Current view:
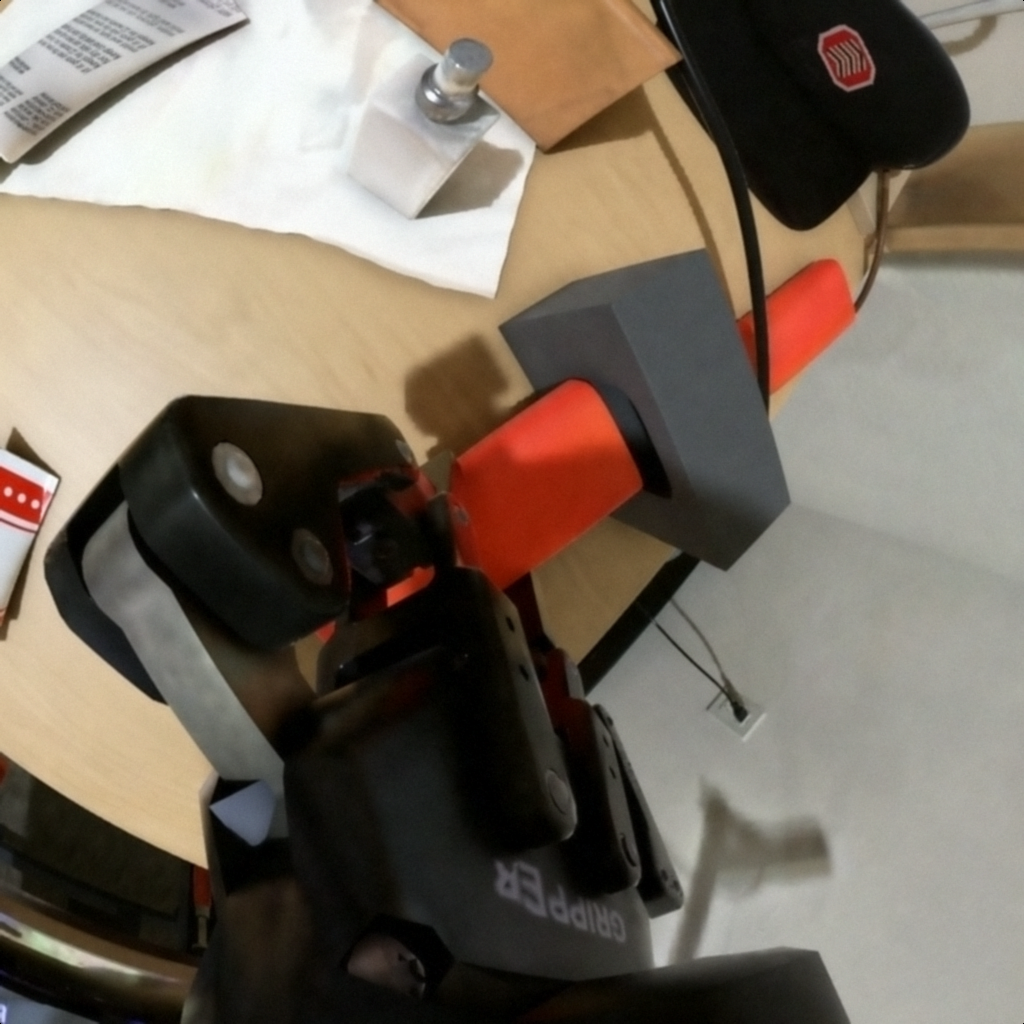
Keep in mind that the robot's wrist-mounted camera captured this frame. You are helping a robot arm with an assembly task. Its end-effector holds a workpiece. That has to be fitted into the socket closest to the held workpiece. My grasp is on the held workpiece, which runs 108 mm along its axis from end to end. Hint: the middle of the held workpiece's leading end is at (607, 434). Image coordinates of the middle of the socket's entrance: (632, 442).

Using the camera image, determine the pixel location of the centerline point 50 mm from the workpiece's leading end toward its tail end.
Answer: (478, 528)
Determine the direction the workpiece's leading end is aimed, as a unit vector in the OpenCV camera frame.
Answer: [0.80, -0.59, 0.11]
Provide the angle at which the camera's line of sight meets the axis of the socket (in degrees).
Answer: 64 deg
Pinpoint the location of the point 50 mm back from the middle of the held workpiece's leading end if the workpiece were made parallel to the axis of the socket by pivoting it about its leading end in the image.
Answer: (481, 531)
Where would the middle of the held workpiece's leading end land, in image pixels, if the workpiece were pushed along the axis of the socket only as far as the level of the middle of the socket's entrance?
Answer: (613, 429)
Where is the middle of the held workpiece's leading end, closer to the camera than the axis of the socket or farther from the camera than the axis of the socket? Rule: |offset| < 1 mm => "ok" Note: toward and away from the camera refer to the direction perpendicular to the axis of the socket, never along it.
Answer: Farther
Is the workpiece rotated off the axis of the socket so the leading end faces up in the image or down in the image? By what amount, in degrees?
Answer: Down, 2 deg
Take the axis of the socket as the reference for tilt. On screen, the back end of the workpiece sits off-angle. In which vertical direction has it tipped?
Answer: Up
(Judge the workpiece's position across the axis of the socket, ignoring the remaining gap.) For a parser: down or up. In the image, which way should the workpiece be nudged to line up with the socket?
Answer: down
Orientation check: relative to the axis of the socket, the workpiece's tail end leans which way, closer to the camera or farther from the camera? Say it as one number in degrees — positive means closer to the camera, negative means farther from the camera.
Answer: -4
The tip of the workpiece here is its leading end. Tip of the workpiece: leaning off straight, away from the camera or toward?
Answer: Toward
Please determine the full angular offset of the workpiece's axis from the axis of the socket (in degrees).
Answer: 4 deg
